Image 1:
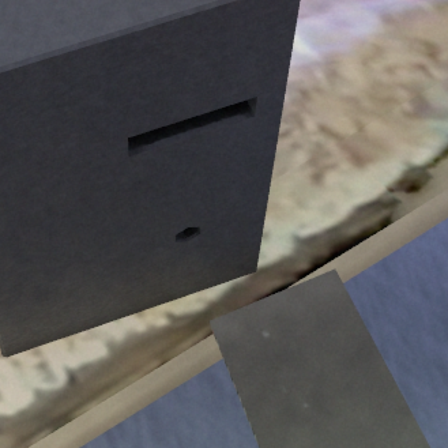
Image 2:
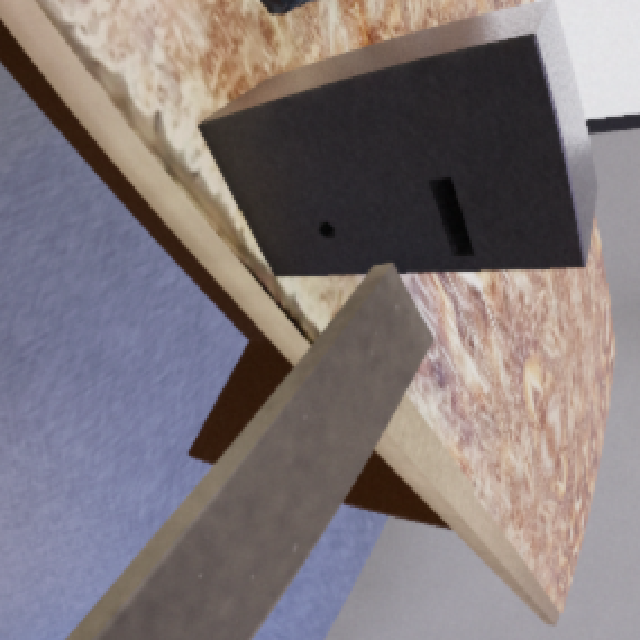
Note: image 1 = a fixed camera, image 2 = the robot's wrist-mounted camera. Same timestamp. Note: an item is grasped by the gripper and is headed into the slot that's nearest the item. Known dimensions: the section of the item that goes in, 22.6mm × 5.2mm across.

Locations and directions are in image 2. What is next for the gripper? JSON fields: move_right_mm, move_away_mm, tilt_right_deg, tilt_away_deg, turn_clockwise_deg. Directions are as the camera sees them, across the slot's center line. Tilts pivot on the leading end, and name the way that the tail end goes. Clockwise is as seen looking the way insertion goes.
{"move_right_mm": 0.1, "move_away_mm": -0.1, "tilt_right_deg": 1, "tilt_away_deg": -2, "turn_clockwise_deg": 8}
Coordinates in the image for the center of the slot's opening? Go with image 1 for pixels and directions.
[192, 126]
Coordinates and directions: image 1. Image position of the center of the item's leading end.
[272, 299]
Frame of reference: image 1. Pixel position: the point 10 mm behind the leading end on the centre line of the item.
[299, 356]
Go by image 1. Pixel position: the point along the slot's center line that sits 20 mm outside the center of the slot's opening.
[237, 223]
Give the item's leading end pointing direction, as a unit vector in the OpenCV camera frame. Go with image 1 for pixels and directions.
[-0.35, -0.81, 0.47]
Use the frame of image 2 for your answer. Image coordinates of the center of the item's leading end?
[404, 303]
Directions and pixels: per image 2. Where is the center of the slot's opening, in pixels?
[452, 218]
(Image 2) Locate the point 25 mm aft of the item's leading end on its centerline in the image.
[350, 388]
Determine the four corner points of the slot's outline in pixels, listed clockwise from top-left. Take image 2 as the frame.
[428, 180], [450, 177], [474, 255], [453, 256]
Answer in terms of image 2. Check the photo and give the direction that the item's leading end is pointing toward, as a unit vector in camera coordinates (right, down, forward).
[0.54, -0.60, 0.58]
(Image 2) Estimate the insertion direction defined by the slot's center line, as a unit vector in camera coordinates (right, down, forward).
[0.52, -0.59, 0.62]
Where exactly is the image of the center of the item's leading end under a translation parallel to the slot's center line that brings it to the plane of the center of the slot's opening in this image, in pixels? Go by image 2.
[452, 218]
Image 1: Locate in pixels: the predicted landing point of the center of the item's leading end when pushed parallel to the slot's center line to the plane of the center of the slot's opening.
[193, 127]
